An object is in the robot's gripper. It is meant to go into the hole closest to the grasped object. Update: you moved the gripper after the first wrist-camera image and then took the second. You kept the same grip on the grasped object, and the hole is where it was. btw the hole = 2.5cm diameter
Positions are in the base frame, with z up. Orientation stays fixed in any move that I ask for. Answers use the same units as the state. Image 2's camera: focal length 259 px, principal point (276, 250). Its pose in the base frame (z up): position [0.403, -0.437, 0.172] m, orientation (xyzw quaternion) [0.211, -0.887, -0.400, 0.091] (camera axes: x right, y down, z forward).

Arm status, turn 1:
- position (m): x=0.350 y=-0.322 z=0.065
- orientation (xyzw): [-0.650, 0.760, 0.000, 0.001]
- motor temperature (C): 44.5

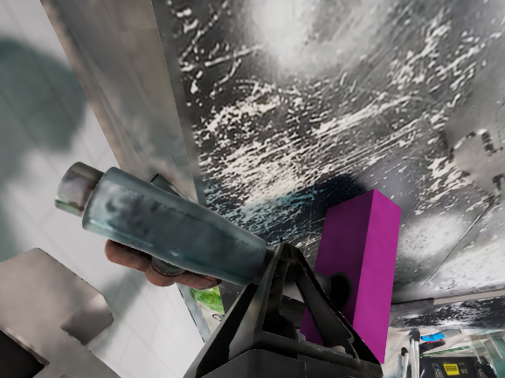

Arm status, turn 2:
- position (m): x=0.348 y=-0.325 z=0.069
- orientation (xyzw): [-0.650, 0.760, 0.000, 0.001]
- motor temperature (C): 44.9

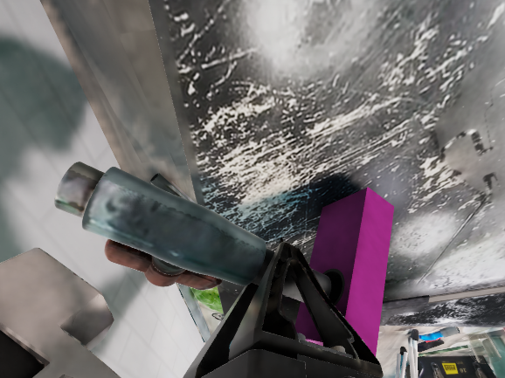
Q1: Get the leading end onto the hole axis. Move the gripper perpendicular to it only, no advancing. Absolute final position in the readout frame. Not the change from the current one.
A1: x=0.347 y=-0.329 z=0.069
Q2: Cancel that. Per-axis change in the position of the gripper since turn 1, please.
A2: x=-0.002 y=-0.003 z=0.004
